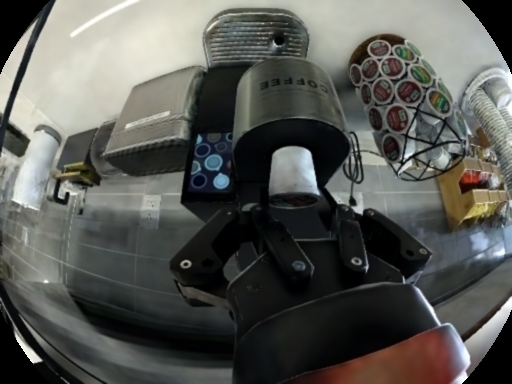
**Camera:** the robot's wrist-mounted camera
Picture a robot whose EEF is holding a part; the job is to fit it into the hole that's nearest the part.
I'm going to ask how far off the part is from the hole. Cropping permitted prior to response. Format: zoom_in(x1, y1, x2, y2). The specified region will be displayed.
zoom_in(220, 90, 380, 250)
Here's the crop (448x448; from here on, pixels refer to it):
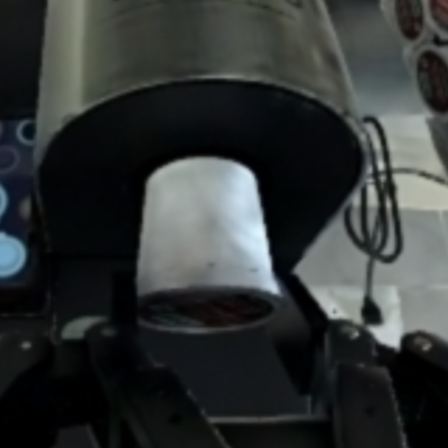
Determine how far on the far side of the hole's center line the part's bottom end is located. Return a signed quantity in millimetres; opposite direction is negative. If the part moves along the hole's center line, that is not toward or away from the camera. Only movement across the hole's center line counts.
-18
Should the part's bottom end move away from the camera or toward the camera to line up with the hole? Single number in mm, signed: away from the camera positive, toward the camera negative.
18
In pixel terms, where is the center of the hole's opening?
(199, 188)
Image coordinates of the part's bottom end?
(200, 181)
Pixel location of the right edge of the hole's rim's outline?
(274, 182)
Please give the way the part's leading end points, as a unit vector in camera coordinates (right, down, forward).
[0.03, -0.95, 0.31]
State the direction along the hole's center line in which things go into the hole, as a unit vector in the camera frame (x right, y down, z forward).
[0.00, -0.94, 0.34]
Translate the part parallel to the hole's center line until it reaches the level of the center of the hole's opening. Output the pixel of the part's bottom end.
(198, 161)
